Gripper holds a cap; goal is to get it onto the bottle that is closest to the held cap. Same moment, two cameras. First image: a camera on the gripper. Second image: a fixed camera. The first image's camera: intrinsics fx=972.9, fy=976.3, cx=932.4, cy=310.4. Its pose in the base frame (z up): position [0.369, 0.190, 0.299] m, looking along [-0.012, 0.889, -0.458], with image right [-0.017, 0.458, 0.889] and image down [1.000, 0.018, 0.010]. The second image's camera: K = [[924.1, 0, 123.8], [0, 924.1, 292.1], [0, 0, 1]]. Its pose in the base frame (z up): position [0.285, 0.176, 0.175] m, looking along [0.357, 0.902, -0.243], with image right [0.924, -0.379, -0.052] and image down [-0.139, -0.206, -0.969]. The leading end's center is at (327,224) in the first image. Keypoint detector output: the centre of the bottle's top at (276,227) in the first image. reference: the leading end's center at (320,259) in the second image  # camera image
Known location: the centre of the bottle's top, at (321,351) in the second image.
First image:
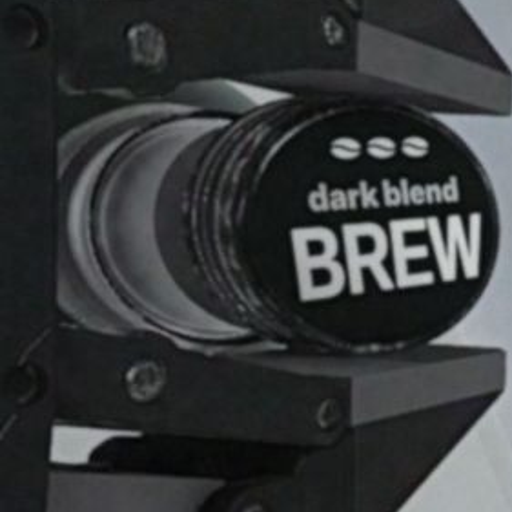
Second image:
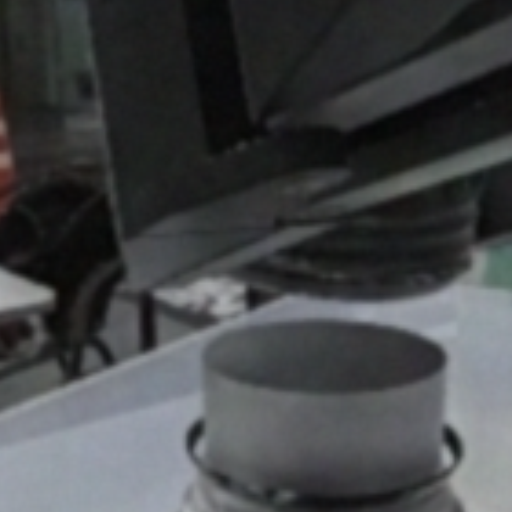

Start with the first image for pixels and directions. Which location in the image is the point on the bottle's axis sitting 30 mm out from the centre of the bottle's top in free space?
(395,221)

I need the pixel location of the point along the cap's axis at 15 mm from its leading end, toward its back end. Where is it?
(375,226)

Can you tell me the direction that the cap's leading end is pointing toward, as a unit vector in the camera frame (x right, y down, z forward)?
[-0.82, -0.07, 0.56]

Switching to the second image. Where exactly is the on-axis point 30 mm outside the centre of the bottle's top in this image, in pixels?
(321,136)

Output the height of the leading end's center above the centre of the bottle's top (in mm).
13 mm

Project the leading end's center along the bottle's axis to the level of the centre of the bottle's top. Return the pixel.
(320,351)

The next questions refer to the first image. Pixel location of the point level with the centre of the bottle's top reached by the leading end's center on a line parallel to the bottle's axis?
(276,227)

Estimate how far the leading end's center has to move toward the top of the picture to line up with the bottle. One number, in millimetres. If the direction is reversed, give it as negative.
0

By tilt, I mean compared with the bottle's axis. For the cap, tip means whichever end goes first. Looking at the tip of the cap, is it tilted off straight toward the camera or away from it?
Away

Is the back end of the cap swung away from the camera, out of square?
No
